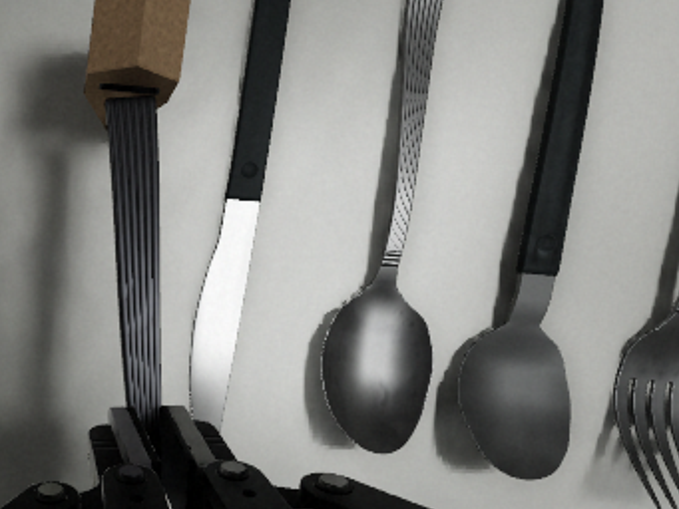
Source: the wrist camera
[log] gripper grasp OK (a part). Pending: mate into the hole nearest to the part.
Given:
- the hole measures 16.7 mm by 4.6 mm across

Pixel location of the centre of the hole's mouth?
(129, 88)
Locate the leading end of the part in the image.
(129, 96)
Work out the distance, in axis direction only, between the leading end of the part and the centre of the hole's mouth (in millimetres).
2 mm
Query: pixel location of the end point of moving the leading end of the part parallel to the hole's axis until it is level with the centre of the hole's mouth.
(130, 88)
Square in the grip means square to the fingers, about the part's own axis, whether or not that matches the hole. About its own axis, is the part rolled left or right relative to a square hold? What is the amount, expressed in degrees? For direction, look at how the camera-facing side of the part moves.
0 degrees
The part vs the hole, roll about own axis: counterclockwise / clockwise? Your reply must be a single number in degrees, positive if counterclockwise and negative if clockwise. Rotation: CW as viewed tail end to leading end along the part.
1
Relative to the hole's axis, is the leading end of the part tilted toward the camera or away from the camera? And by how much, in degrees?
Away, 9 degrees
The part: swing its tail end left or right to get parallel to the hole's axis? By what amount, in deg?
Left, 9 degrees
